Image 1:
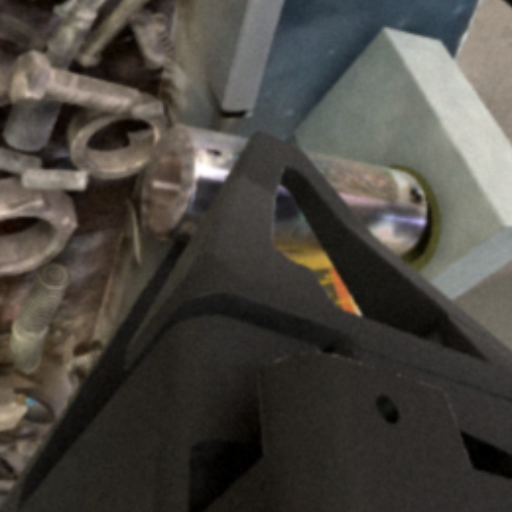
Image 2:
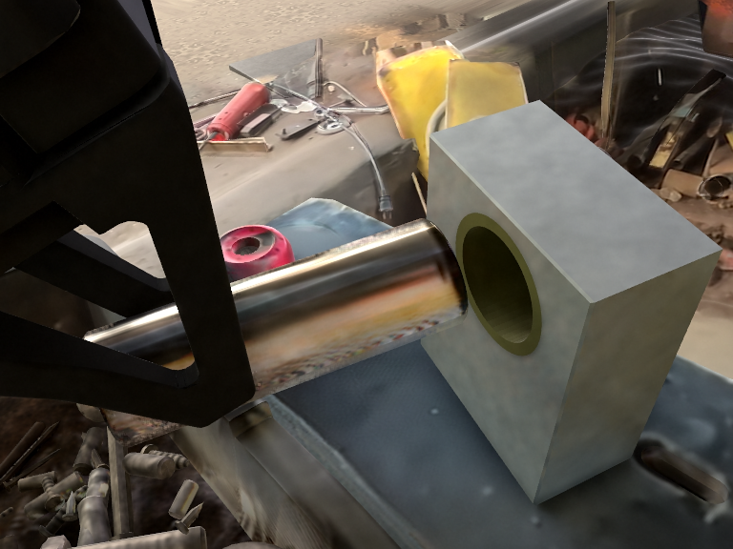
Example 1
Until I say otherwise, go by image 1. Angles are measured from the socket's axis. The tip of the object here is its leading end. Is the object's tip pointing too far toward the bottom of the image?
Yes

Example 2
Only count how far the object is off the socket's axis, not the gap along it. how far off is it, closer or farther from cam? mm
closer, 8.3 mm

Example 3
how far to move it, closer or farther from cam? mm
farther, 8.3 mm

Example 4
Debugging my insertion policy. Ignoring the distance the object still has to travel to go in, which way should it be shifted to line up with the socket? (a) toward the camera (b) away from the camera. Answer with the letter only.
b

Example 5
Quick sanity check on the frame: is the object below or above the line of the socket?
Above
